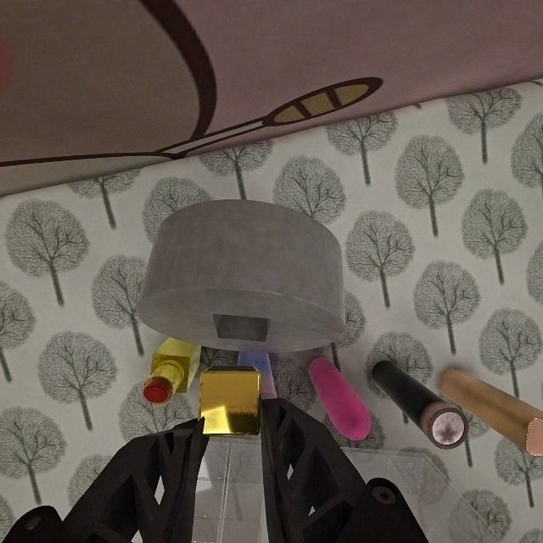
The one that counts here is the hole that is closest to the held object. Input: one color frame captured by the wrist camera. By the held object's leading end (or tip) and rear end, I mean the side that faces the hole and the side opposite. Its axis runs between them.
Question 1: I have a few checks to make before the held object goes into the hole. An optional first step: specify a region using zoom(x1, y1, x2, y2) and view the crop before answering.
zoom(170, 310, 340, 480)
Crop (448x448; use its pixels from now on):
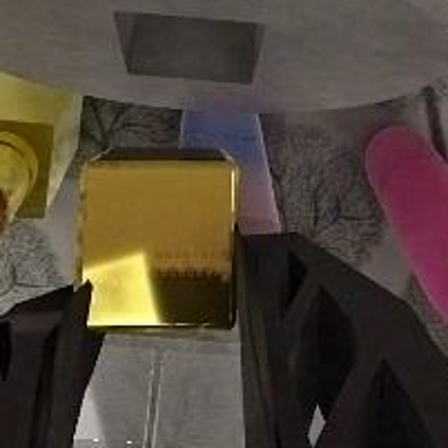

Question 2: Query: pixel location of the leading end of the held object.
[164, 153]

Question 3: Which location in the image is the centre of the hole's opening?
[190, 51]

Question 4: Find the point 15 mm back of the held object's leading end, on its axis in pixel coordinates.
[160, 257]

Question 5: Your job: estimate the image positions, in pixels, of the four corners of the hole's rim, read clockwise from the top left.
[112, 10], [267, 23], [251, 84], [127, 74]

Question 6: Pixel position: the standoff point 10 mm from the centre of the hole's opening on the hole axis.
[183, 113]

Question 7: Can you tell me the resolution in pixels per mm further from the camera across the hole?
1.7

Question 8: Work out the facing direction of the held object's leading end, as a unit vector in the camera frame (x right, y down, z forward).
[0.01, -0.97, 0.24]

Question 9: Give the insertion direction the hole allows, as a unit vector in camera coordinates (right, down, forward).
[0.06, -0.89, 0.46]

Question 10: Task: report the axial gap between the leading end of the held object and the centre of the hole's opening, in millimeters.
16

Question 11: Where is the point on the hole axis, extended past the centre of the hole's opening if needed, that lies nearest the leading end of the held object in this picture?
[179, 154]

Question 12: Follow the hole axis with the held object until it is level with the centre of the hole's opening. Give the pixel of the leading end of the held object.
[176, 50]

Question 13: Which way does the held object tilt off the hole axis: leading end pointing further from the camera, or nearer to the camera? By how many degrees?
13° nearer

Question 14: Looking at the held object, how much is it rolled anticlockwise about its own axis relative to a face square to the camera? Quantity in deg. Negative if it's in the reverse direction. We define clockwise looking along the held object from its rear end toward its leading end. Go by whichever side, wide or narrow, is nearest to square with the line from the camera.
1

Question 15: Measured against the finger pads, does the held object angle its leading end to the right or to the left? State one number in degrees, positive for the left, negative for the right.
-2

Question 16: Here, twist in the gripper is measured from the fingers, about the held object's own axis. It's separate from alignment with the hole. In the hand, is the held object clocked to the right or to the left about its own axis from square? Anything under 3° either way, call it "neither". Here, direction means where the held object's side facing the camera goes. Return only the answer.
neither

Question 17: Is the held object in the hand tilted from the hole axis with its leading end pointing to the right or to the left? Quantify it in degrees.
4° left
